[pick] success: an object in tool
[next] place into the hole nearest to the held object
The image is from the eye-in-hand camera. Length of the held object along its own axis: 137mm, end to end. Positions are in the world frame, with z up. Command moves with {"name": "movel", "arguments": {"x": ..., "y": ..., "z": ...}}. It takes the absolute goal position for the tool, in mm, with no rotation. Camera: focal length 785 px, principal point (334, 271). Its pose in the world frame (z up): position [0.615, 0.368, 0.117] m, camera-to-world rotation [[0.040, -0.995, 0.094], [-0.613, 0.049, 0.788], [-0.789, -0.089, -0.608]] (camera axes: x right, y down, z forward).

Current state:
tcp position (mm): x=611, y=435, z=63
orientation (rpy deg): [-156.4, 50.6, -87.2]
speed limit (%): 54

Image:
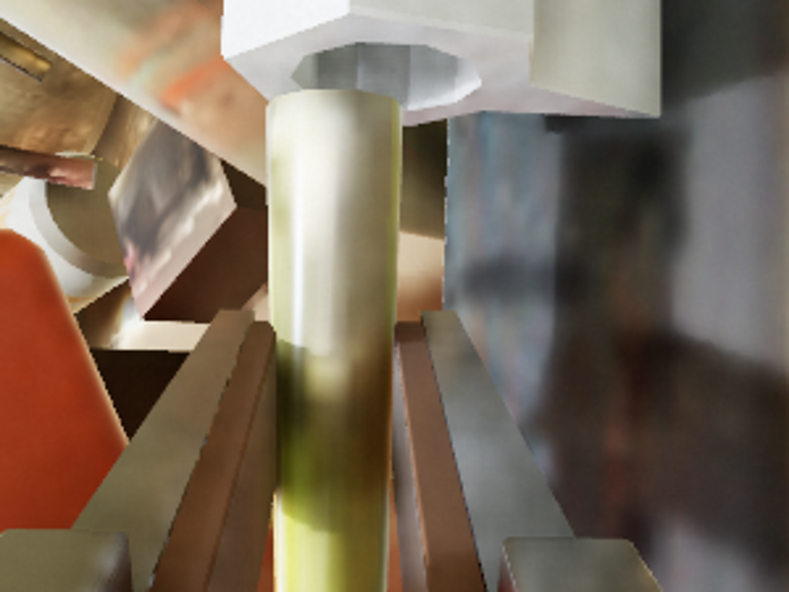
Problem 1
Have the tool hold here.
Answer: {"name": "movel", "arguments": {"x": 611, "y": 435, "z": 63}}
